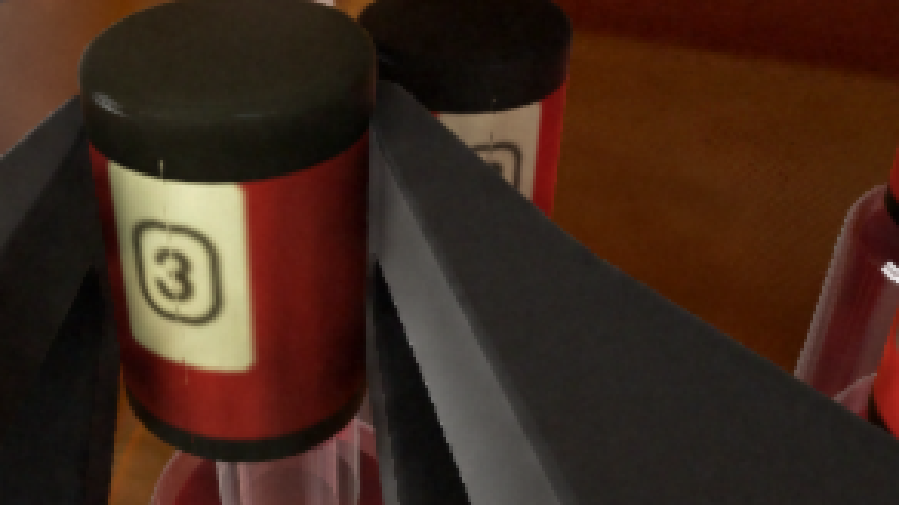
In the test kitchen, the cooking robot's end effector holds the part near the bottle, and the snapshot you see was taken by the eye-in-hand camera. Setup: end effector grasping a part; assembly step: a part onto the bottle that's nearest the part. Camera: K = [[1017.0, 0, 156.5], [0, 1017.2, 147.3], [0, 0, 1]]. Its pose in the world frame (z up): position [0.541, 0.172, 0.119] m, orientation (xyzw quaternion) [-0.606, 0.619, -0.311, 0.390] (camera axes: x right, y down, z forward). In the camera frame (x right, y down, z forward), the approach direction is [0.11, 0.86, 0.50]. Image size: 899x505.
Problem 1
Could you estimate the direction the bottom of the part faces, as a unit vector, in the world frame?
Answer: [-0.02, 0.01, -1.00]
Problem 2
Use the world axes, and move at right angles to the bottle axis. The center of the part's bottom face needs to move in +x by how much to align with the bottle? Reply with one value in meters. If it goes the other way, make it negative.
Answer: -0.0015
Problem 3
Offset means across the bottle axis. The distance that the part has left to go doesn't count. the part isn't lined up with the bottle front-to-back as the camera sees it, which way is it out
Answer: back, away from the camera
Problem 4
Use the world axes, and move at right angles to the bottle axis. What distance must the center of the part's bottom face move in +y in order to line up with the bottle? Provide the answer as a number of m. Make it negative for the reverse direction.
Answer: -0.0032
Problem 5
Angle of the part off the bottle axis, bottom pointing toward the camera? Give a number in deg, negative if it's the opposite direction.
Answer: 1
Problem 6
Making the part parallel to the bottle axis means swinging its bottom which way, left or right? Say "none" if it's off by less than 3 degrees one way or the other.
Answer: none
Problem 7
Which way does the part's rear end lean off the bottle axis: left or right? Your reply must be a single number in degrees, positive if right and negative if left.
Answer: 1
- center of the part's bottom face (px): [245, 370]
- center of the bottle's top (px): [283, 399]
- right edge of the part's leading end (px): [368, 365]
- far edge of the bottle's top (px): [278, 349]
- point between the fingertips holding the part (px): [234, 146]
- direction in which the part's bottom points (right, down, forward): [0.09, 0.87, 0.49]
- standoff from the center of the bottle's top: 0.0023 m
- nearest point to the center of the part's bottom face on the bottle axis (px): [282, 380]
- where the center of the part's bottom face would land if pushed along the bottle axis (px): [246, 389]
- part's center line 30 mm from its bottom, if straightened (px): [220, 68]
